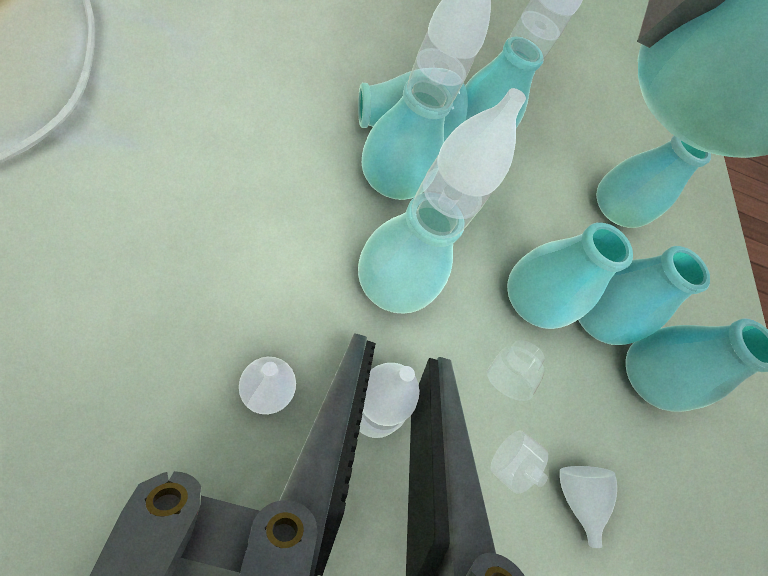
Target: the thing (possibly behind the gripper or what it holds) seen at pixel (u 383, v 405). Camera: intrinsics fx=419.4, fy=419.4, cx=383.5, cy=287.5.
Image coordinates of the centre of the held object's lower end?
(386, 396)

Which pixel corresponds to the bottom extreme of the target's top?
(383, 433)

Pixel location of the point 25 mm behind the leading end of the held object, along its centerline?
(406, 374)

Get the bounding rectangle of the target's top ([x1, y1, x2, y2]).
[357, 378, 408, 433]

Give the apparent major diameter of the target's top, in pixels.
55 px

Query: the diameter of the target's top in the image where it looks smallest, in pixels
50 px

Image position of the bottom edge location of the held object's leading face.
(386, 426)

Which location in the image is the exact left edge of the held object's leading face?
(357, 395)

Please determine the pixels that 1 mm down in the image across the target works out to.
2.8

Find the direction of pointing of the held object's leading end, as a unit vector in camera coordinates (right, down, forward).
[-0.23, 0.47, 0.85]

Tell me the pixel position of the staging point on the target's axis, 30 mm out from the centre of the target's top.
(410, 387)

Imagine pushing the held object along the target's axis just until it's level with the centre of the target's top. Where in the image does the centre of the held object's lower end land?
(378, 402)

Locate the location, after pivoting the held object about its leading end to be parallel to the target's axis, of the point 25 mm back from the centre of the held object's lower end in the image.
(410, 378)

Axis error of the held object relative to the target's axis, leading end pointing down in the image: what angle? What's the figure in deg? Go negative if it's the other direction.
2.7

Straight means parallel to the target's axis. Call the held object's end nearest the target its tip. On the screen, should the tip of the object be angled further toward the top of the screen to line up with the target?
Yes

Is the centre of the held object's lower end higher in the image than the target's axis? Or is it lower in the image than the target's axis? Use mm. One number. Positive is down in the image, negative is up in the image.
-1.0

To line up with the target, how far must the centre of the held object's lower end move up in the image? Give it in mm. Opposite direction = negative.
-1.0

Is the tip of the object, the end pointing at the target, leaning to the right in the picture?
Yes

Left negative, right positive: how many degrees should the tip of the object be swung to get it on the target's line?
-2.4°
